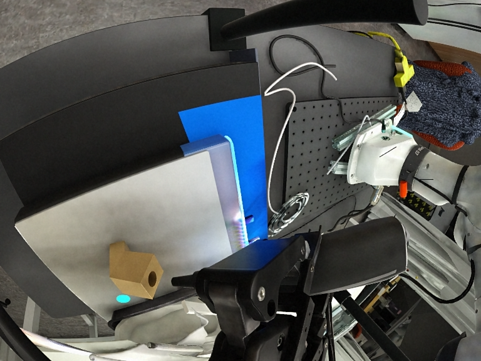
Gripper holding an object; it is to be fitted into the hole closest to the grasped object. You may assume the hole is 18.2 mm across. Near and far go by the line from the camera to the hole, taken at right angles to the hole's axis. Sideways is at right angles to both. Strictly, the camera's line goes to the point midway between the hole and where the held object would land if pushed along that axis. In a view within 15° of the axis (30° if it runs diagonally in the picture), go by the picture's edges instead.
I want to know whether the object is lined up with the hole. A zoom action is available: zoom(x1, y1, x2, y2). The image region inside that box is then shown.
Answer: zoom(130, 230, 230, 330)
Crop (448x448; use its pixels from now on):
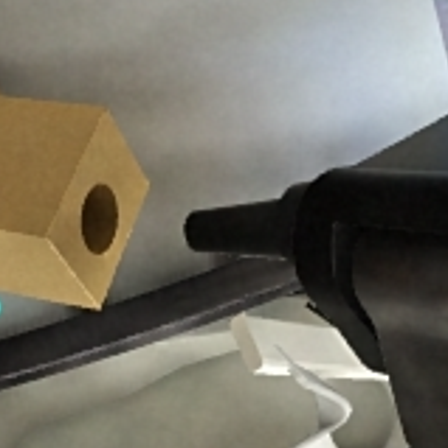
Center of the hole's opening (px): (100, 219)
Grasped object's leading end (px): (198, 231)
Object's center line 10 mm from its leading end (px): (231, 230)
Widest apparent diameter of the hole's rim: 72 px
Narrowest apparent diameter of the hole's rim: 37 px
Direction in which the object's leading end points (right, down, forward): [-0.91, 0.26, 0.32]
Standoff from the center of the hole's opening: 28.7 mm
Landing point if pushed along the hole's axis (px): (91, 218)
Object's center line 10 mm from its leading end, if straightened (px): (237, 235)
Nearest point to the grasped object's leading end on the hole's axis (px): (205, 231)
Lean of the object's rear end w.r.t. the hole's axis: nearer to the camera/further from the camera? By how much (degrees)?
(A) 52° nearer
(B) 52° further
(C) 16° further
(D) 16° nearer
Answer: D
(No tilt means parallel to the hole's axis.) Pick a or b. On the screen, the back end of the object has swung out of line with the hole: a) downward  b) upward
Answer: b
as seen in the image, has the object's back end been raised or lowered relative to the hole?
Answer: it's been raised.
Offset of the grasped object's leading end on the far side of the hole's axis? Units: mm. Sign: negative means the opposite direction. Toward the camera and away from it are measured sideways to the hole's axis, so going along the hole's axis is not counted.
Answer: -4.0
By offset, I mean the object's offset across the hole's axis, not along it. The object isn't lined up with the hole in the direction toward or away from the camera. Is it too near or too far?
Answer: Too near
